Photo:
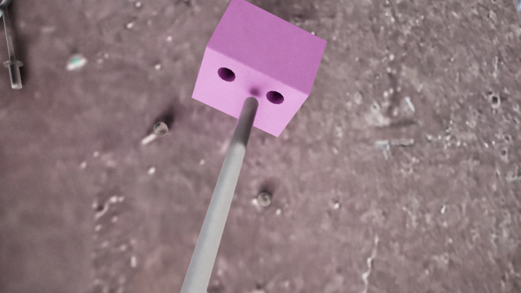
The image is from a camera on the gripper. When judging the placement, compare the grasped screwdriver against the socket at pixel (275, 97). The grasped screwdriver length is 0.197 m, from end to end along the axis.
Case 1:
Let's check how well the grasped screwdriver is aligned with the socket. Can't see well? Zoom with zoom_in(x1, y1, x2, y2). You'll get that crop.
zoom_in(180, 60, 300, 180)
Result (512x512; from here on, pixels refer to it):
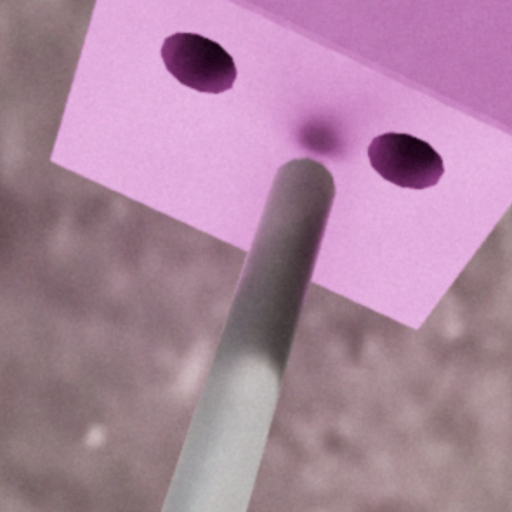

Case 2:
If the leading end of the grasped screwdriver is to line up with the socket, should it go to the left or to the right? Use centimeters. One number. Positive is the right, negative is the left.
0.70

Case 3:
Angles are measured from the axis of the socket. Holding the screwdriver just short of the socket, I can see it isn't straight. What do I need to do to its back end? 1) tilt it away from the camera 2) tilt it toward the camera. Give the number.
1

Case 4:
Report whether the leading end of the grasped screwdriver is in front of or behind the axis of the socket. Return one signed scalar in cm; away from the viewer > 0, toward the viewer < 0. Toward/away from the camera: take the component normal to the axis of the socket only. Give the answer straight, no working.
0.22

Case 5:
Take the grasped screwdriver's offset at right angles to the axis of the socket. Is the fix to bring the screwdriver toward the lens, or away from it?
Toward the lens, 2.2 mm.
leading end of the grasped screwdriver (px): x=307, y=173
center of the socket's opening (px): x=405, y=161
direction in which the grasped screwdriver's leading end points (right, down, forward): [0.18, -0.72, 0.67]
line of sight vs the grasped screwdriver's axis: 42 degrees
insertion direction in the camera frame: [0.30, -0.80, 0.51]
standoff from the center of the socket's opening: 0.33 cm
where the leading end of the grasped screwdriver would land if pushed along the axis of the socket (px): x=320, y=144
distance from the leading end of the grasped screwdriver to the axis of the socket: 0.73 cm
